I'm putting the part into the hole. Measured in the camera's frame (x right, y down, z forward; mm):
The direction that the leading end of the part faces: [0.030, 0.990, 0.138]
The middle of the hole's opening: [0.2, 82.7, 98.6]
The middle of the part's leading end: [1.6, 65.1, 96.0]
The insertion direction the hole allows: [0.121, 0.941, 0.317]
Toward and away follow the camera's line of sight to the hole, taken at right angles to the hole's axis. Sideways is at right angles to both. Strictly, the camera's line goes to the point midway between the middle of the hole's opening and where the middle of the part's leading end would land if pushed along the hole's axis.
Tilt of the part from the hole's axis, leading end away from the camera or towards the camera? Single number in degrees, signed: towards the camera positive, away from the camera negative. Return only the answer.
9.7
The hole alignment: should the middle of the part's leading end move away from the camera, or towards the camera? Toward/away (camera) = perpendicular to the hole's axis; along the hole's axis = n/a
towards
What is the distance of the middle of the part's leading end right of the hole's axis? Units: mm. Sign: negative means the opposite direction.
4.0
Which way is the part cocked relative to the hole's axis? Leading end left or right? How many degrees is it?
left, 6.8°
